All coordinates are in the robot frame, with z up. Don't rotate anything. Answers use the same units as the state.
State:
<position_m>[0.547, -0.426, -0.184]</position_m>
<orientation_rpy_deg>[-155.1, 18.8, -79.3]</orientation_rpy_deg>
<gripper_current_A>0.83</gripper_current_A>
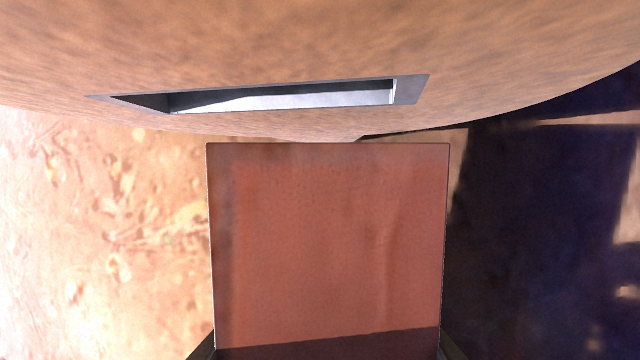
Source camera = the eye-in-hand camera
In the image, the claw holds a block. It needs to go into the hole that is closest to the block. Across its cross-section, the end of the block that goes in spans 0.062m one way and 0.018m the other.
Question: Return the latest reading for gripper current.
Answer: 0.83 A

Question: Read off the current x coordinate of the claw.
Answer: 0.547
